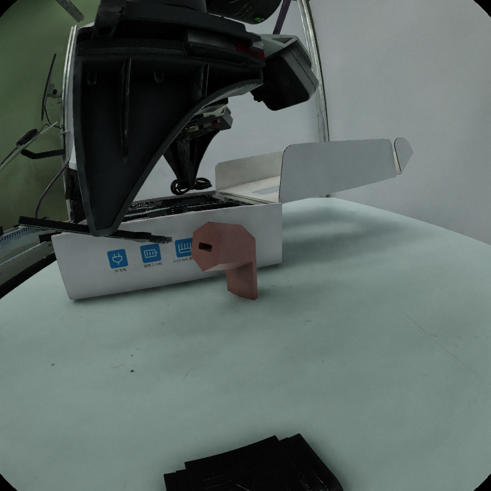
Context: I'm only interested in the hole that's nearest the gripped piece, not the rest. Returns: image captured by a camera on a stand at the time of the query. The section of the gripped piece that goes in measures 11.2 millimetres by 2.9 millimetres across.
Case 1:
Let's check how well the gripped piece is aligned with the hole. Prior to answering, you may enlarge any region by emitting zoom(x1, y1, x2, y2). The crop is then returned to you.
zoom(90, 170, 240, 320)
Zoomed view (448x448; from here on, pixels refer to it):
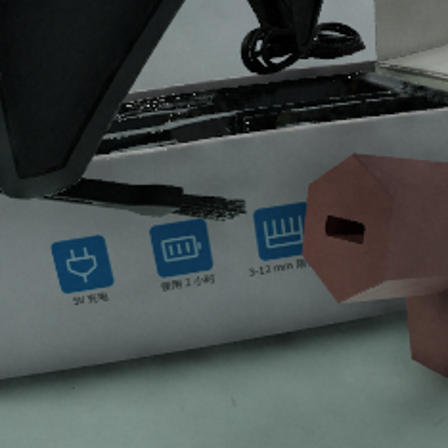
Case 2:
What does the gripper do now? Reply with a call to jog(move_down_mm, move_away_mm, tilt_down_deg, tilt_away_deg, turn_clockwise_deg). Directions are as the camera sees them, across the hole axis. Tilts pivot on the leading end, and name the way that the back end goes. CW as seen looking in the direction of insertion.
jog(3.3, 2.9, 6, -10, 15)
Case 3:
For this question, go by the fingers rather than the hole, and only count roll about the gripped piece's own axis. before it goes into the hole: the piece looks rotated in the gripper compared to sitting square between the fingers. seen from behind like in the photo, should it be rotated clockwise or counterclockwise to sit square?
clockwise
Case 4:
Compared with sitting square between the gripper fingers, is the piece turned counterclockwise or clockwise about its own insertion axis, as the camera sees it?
Counterclockwise
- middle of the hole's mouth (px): (344, 229)
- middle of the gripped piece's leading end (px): (238, 211)
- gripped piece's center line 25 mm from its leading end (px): (103, 194)
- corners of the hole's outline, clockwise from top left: (326, 214), (365, 223), (363, 245), (324, 234)
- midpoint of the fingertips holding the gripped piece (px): (85, 170)
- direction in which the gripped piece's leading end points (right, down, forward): [0.75, 0.11, 0.65]
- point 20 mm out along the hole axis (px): (264, 229)
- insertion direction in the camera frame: [0.63, 0.00, 0.77]
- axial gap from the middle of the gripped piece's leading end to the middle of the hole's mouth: 27.9 mm
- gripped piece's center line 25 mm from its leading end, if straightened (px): (109, 209)
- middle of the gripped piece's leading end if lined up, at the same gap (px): (229, 229)
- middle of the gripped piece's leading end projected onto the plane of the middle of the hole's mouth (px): (353, 213)
